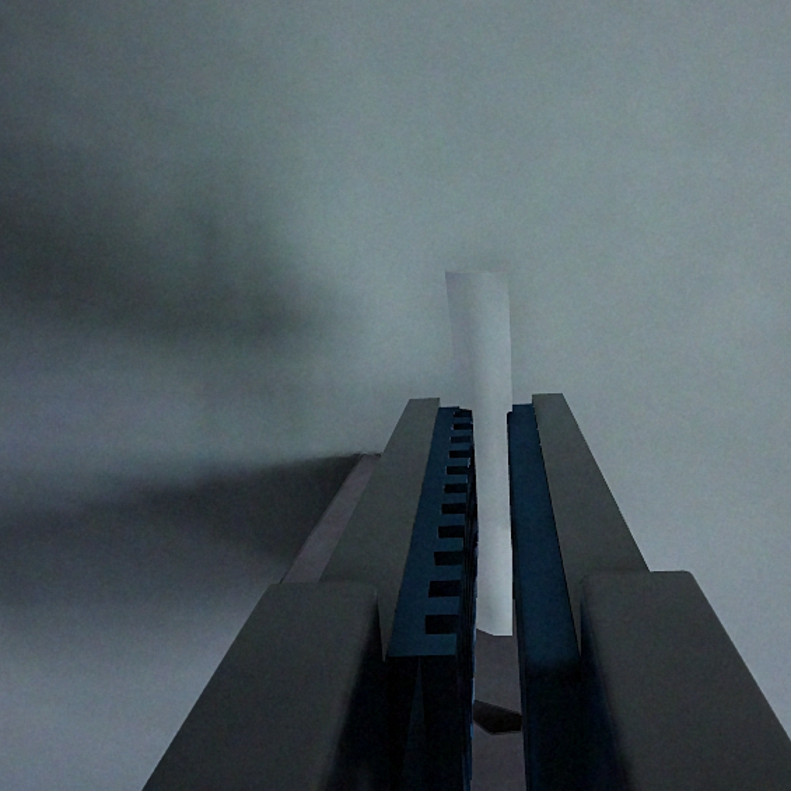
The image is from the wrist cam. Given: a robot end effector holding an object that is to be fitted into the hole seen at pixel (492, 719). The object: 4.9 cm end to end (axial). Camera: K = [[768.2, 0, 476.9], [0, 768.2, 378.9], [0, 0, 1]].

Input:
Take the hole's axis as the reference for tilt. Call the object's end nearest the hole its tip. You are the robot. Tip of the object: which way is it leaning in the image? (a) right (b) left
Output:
a
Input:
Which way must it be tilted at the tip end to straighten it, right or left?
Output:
left
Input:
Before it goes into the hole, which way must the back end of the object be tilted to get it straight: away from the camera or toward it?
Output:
The back end must be tilted 10° toward the camera.
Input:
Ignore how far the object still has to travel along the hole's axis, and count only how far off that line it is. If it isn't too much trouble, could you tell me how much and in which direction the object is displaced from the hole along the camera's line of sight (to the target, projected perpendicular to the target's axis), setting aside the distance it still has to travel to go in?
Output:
7.6 mm away from the camera
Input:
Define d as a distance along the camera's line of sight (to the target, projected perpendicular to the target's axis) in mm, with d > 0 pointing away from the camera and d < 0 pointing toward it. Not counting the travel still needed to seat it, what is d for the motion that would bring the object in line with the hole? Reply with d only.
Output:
-7.6
